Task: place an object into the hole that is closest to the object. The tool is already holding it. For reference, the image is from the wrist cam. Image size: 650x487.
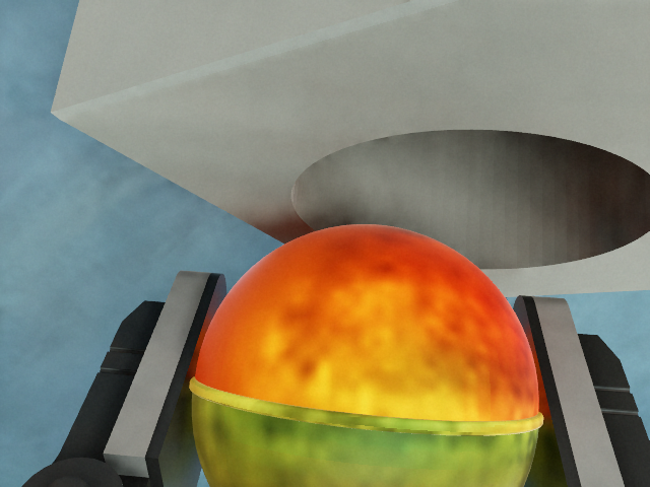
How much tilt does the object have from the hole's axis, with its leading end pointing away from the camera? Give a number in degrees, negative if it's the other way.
-13
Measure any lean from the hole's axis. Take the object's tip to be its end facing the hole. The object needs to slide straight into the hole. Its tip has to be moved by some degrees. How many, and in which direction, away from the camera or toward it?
13 degrees, away from the camera.
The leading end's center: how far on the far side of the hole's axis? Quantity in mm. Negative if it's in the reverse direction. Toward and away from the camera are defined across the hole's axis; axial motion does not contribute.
1
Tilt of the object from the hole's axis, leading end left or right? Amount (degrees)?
Right, 1°
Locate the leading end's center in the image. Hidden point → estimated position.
[378, 226]
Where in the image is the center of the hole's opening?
[467, 215]
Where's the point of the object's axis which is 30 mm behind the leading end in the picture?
[360, 433]
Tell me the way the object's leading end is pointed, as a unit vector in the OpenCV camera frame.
[0.09, -0.99, 0.09]
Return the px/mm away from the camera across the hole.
2.6
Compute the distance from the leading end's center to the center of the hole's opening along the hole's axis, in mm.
2 mm
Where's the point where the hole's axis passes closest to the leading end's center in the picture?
[467, 228]
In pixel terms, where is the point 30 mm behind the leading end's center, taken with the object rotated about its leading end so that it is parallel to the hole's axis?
[360, 436]
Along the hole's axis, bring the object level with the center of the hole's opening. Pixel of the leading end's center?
[379, 214]
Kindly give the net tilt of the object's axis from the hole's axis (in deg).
13°
